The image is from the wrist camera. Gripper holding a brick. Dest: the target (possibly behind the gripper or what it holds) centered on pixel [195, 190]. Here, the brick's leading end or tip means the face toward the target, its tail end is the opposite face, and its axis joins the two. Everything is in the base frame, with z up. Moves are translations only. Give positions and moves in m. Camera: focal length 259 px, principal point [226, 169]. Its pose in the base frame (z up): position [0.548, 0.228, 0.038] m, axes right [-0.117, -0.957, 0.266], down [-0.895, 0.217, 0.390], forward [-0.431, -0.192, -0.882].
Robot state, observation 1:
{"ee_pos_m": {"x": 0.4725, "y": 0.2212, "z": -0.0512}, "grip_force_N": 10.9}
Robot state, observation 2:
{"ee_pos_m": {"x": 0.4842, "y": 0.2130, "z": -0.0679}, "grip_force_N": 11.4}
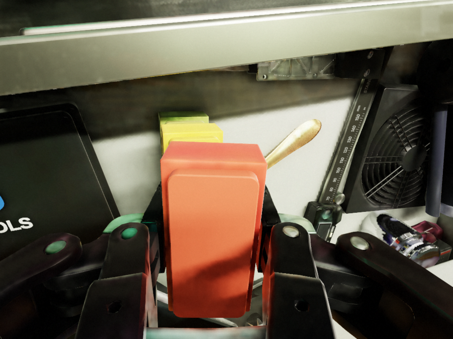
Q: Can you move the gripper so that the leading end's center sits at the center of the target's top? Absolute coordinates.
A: {"x": 0.4766, "y": 0.2149, "z": -0.1065}

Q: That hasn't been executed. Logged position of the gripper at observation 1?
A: {"x": 0.4725, "y": 0.2212, "z": -0.0512}

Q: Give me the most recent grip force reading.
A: 11.4 N
